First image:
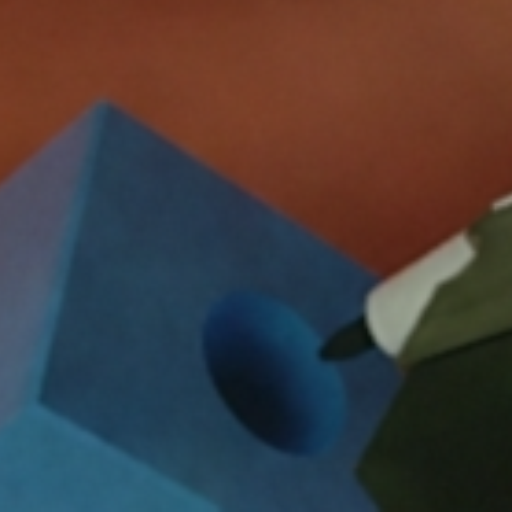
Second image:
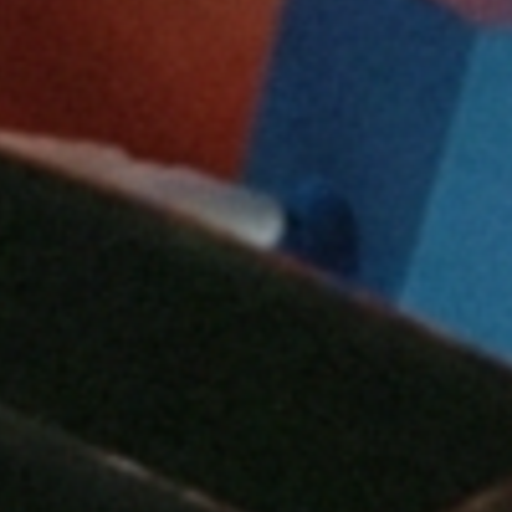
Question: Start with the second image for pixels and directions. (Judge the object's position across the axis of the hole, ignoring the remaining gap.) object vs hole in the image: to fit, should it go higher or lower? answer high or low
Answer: low

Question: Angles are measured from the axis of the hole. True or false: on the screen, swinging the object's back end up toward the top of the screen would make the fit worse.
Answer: True

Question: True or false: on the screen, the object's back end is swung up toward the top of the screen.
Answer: True

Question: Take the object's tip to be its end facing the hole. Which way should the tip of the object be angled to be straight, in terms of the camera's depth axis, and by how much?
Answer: Toward the camera, 10.3°

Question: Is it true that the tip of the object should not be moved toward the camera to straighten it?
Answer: No
